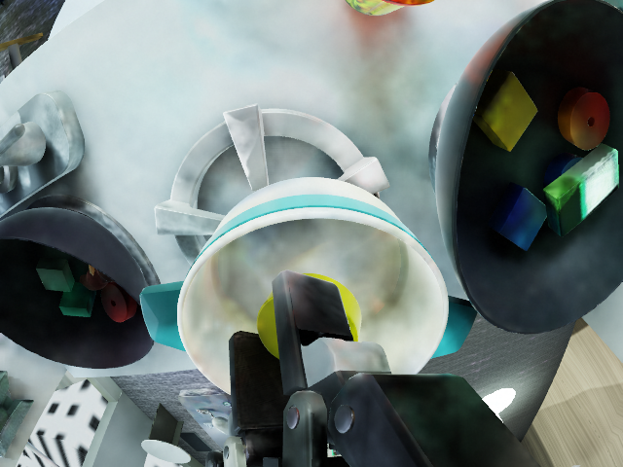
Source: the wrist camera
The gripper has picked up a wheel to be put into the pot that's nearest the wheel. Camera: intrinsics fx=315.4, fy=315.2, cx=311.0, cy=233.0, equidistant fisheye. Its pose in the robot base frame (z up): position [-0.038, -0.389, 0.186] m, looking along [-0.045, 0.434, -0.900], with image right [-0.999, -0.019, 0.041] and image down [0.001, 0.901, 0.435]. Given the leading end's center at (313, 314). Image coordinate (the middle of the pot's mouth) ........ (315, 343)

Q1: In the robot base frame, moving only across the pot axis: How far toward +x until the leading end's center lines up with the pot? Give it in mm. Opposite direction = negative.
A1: -1.3
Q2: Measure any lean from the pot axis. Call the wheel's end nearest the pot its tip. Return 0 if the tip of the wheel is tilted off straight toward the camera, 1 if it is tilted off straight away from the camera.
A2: 1
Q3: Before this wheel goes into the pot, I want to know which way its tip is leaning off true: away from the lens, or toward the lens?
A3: Away from the lens
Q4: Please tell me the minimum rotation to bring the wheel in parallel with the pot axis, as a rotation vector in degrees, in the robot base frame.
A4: [-4, -16, 0]
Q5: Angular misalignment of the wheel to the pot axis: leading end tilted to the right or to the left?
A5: right
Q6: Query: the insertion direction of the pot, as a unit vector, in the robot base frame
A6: [0.00, 0.00, -1.00]
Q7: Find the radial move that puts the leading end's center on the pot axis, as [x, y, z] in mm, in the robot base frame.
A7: [-1.3, 21.9, 0.0]
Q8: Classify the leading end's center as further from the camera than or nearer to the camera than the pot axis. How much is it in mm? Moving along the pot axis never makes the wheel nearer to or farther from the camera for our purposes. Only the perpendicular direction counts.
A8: 22.0 mm nearer
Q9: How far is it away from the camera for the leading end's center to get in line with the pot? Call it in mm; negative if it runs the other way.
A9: 22.0
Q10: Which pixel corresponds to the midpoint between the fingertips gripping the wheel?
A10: (280, 309)
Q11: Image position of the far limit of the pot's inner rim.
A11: (320, 412)
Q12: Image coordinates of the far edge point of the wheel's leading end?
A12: (315, 349)
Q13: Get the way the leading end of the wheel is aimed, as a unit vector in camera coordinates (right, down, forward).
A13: [0.23, -0.36, 0.90]
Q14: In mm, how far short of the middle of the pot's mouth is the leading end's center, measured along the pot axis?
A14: 5.8 mm
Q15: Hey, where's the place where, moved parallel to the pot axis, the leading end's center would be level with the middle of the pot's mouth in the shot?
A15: (313, 304)
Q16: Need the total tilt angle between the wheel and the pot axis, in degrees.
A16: 16.3
